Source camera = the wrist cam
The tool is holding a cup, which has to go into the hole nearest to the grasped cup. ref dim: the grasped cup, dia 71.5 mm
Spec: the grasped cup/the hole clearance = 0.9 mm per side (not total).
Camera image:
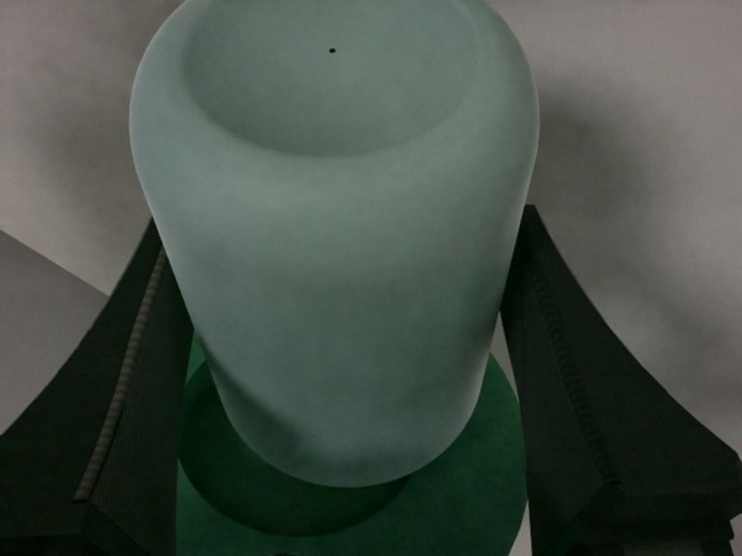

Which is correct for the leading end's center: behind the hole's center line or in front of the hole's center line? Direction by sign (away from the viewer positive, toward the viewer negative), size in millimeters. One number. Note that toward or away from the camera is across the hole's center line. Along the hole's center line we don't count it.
1.2
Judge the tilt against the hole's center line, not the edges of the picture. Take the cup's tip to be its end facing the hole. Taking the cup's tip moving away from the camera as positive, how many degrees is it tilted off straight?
11.7°
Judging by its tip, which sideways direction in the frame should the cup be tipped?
Left
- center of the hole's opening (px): (300, 418)
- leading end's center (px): (350, 357)
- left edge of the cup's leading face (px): (220, 347)
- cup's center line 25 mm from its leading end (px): (347, 309)
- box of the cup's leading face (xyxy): [218, 250, 482, 488]
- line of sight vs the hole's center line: 33.2 degrees
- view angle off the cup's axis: 27.1 degrees
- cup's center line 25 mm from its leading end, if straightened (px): (360, 294)
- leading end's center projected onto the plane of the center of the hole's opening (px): (339, 419)
